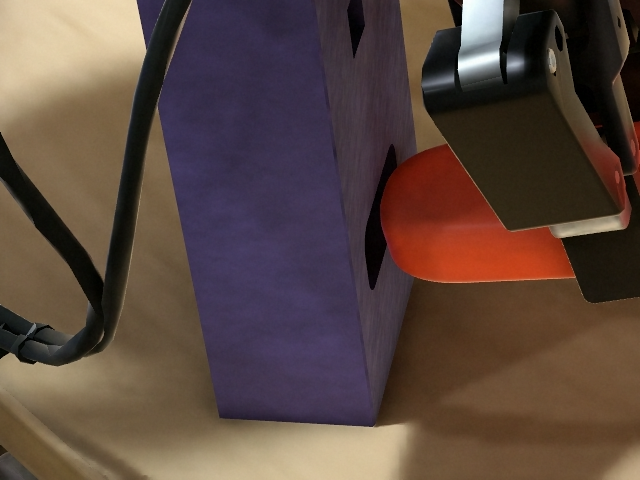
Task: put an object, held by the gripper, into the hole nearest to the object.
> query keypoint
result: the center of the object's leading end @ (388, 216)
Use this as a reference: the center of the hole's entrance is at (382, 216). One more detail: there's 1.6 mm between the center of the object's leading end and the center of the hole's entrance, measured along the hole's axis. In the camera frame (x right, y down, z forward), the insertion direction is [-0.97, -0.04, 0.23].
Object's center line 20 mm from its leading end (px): (464, 210)
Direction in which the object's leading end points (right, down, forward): [-0.95, 0.07, 0.31]
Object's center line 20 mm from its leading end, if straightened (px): (466, 219)
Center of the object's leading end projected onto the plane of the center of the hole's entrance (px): (382, 216)

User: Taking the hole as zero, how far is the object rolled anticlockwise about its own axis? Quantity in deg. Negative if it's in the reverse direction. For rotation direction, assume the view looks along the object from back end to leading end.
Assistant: 2.2

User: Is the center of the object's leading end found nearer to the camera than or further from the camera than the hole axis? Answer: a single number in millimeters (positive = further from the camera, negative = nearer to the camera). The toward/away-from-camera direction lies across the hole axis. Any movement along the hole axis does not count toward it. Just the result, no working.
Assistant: -0.3

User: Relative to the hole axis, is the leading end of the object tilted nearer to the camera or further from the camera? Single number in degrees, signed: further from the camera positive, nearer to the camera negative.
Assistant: 5.1

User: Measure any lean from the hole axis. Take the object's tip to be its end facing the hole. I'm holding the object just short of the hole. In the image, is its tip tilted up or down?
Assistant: Down

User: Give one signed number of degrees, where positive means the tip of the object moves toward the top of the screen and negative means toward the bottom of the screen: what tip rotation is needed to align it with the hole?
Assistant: 6.2
